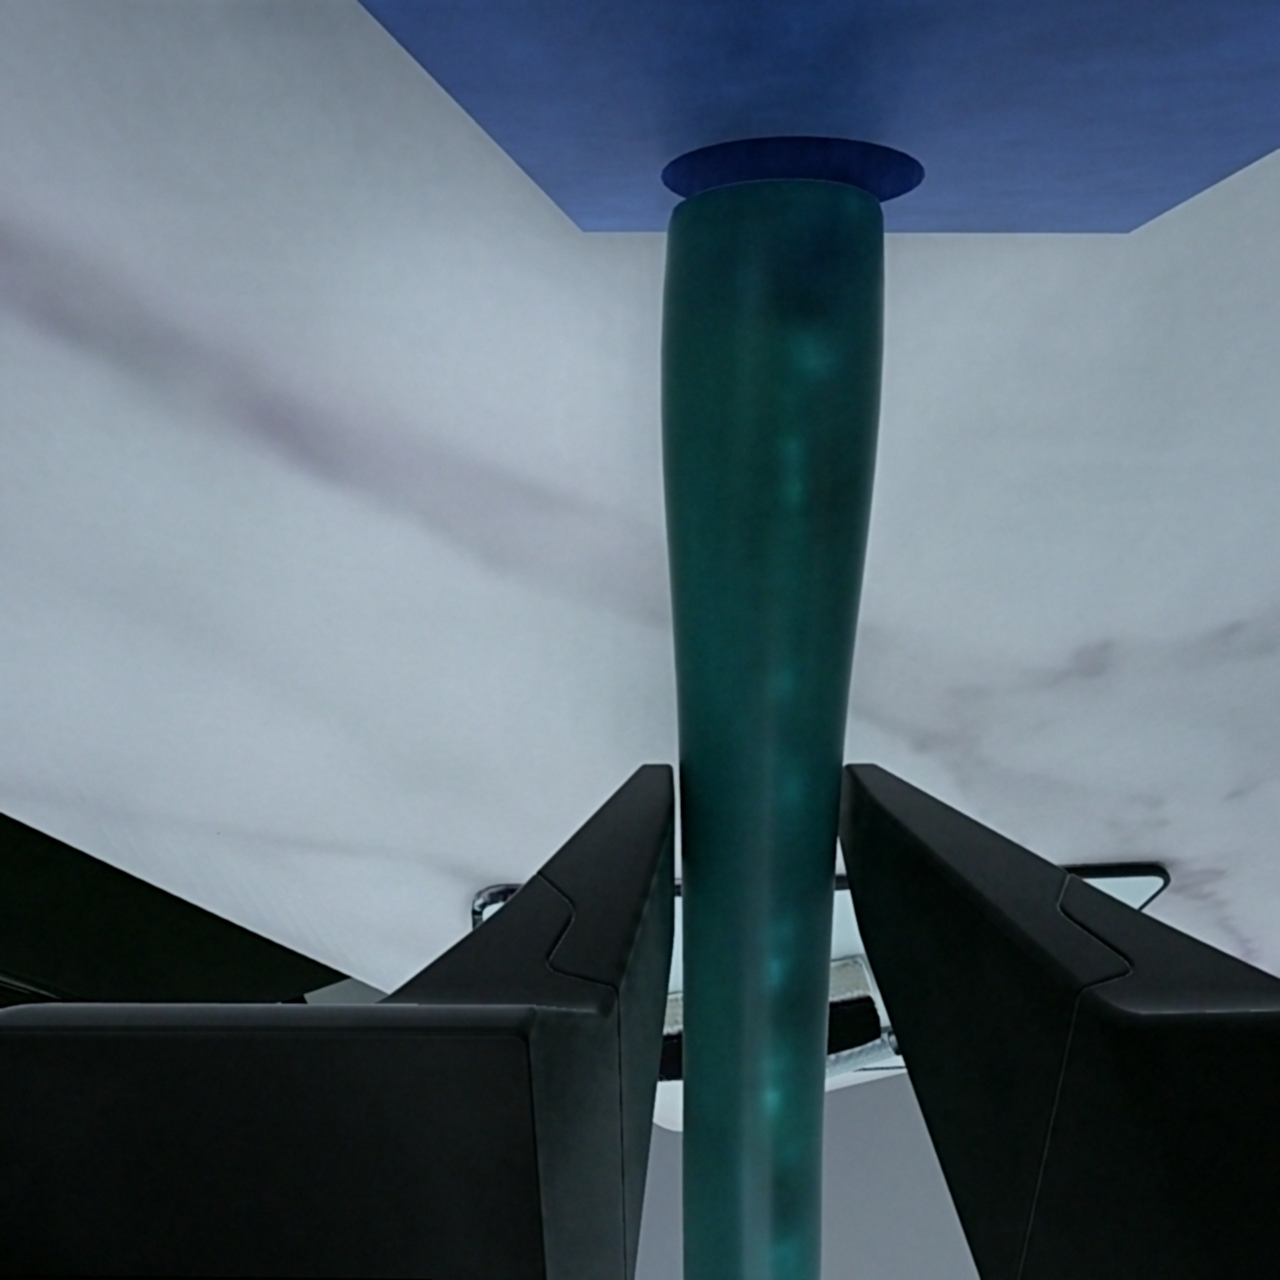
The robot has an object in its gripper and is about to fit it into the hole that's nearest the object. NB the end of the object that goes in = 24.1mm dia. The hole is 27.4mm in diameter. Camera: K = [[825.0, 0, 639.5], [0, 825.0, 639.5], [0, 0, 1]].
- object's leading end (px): (773, 203)
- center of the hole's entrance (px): (790, 180)
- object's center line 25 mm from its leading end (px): (768, 448)
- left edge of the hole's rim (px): (661, 180)
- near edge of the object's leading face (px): (774, 172)
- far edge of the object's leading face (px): (772, 227)
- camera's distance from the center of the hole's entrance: 10.1 cm
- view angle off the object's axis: 77 deg
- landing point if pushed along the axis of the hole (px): (775, 173)
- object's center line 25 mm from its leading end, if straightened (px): (756, 448)

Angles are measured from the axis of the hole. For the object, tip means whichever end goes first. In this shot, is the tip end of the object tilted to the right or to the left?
It's tilted to the left.

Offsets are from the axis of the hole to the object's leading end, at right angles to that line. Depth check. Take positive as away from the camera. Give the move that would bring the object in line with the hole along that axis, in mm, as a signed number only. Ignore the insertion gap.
+2

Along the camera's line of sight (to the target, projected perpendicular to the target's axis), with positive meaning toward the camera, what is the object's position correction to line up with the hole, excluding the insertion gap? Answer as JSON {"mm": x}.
{"mm": -2}

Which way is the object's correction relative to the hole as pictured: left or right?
Right
